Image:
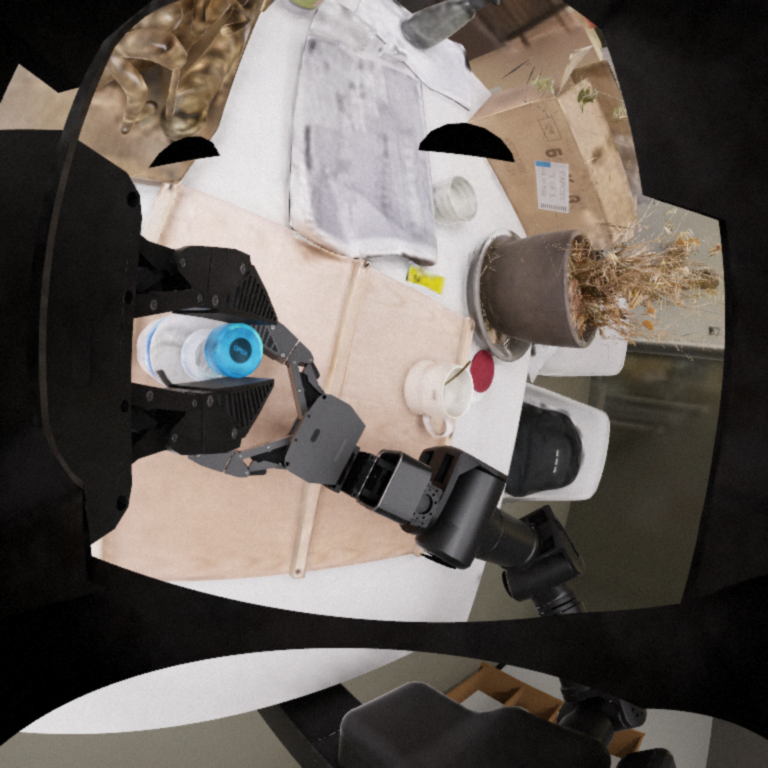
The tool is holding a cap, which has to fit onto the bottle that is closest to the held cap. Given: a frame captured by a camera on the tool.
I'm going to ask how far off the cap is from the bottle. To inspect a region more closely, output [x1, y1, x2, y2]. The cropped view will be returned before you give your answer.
[160, 300, 270, 410]
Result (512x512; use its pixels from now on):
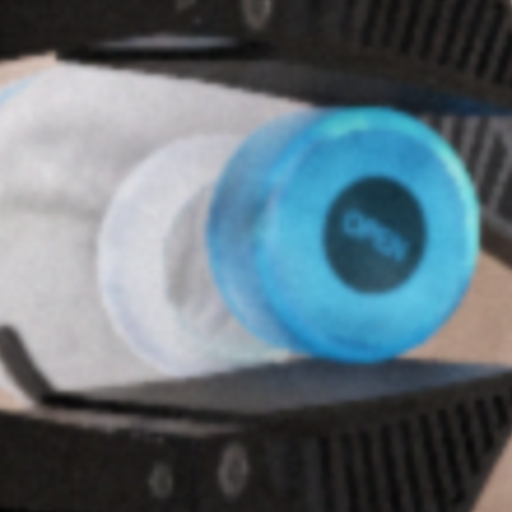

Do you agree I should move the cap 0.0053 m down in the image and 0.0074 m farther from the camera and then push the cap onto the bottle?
No. That move goes the wrong way. Tilt the cap's tail end 6° closer to the camera, pivoting on its leading end. Move the cap 0.0053 m down in the image and 0.0074 m closer to the camera. Then push it straight on.
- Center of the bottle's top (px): [248, 264]
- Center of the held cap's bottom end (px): [316, 231]
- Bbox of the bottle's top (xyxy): [154, 165, 339, 363]
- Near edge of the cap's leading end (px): [205, 215]
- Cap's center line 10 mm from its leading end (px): [350, 233]
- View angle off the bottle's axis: 16°
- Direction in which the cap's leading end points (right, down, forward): [-0.74, -0.10, 0.66]
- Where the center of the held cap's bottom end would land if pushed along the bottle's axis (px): [307, 230]
